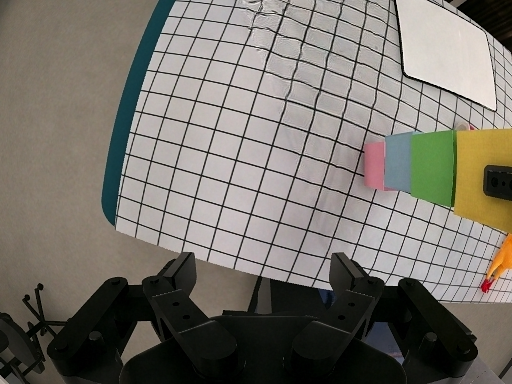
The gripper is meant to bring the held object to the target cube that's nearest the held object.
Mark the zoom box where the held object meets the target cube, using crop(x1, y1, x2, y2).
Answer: crop(362, 110, 512, 260)
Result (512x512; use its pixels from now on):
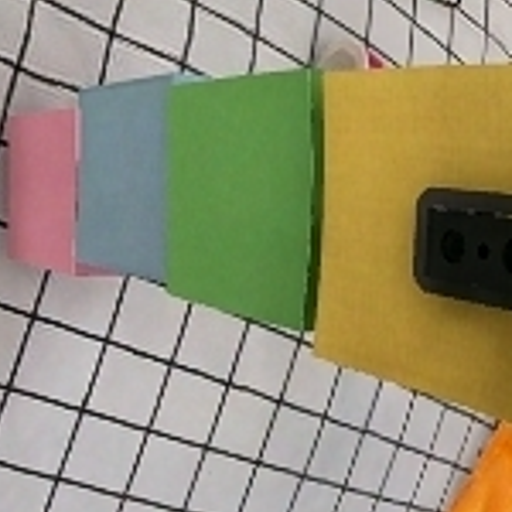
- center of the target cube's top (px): (389, 204)
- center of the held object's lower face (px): (393, 215)
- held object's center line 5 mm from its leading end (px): (407, 217)
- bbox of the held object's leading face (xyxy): [309, 71, 452, 357]
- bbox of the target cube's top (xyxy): [301, 65, 452, 334]
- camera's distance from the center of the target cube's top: 26.5 cm
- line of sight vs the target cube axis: 50.9°
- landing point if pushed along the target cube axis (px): (374, 213)
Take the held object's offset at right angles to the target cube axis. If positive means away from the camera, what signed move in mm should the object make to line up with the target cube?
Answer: +7 mm
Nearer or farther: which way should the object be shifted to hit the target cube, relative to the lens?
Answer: Farther
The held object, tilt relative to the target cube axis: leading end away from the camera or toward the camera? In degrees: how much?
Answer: toward, 4.9°
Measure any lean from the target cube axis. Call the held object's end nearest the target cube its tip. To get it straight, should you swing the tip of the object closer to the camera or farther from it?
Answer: farther
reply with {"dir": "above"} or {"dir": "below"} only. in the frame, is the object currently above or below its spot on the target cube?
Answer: {"dir": "below"}
